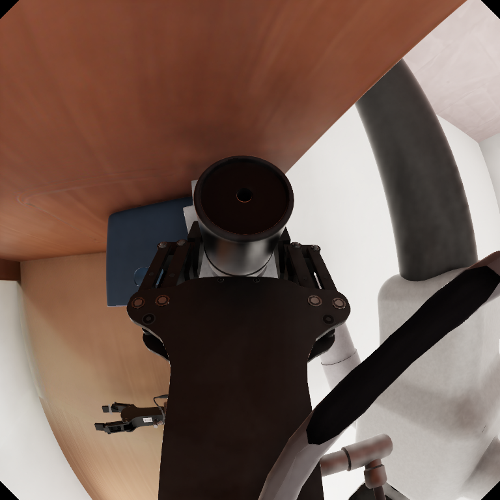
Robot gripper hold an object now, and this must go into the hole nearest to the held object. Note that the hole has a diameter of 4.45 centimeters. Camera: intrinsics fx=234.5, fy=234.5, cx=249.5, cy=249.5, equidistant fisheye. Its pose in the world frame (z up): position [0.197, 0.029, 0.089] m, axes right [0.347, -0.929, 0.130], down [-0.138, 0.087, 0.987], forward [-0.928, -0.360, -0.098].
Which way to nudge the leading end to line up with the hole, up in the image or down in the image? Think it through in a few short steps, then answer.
Leading end at (238, 250), hole at (237, 258)
Gap along the axis ≈ 9.3 mm
Pushed straight in, it lands at (238, 249)
Its miss has a component of 9.2 px up in the image
Scale that way ≈ 1.37 px/mm
Offset = 9.2 / 1.37 = 6.7 mm
Final answer: Down
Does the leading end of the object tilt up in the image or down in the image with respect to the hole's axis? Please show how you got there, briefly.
Leading end at (238, 250)
50 mm back along its center line: (241, 219)
If it were straight, that would be at (235, 265)
The difference has a component of 44.4 px up in the image
At about 2.1 px/mm, that's 44.4 / 2.1 = 21.1 mm
Its rear end leans asin(21.1 / 50) = 25° that way, so its leading end points down in the image
Final answer: Down
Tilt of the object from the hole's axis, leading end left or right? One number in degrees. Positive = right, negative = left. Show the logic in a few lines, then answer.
Leading end at (238, 250)
50 mm back along its center line: (241, 219)
If it were straight, that would be at (235, 265)
The difference has a component of 6.0 px right
At about 2.11 px/mm, that's 6.0 / 2.11 = 2.8 mm
Its rear end leans asin(2.8 / 50) = 3° that way, so its leading end points left
Final answer: -3
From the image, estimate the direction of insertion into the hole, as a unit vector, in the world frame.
[-0.91, -0.34, -0.23]
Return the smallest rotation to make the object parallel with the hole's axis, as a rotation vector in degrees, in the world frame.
[7, -23, 6]
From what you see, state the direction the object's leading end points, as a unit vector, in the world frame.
[-0.95, -0.24, 0.20]
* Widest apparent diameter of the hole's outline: 61 px
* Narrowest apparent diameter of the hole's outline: 60 px
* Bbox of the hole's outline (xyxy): [207, 227, 268, 288]
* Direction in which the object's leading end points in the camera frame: [-0.08, 0.30, 0.95]
